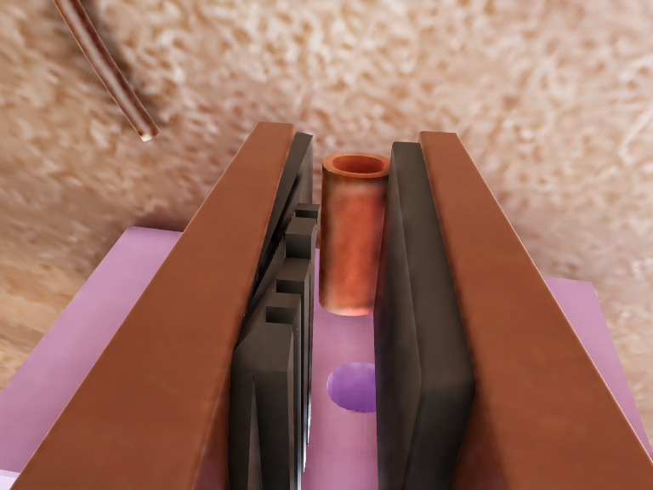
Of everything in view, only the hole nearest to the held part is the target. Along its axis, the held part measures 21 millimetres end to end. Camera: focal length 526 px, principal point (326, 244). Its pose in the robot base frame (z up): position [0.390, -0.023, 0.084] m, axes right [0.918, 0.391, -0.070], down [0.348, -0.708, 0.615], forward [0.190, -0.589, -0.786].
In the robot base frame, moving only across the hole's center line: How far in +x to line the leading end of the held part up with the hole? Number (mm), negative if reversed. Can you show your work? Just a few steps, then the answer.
Move right ≈ 3.1 mm, along [0.93, 0.36, 0.05]
Move away from the camera ≈ -4.8 mm, along [0.04, 0.02, -1.00]
x: 3.1 × 0.93 + -4.8 × 0.04 = 2.7 mm
=> +2.7
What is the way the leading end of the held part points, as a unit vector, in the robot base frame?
[0.37, -0.93, 0.08]
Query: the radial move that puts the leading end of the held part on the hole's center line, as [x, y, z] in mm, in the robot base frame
[2.7, 1.0, 4.9]
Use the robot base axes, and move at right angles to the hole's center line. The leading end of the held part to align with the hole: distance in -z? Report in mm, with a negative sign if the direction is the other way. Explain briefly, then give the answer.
Move right ≈ 3.1 mm, along [0.93, 0.36, 0.05]
Move away from the camera ≈ -4.8 mm, along [0.04, 0.02, -1.00]
z: 3.1 × 0.05 + -4.8 × -1.0 = 5.0 mm
=> -5.0
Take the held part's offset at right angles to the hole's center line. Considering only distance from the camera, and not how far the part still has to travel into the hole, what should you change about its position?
Move it closer to the camera
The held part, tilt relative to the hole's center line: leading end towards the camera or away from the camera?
Towards
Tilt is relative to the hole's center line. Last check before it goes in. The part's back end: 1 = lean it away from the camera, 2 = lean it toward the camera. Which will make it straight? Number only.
2
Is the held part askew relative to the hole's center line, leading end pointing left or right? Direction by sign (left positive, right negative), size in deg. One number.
0
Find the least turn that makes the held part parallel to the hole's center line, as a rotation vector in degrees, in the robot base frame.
[4, 2, 0]
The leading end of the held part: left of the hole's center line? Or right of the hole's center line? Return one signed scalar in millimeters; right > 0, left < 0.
-3.1
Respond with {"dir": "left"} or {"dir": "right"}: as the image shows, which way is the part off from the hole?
{"dir": "left"}
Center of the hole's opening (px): (361, 386)
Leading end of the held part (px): (348, 299)
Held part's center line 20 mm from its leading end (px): (358, 169)
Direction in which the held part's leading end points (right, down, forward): [-0.03, 0.83, 0.55]
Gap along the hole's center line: 12.7 mm
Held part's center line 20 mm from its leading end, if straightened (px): (358, 175)
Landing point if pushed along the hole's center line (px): (344, 358)
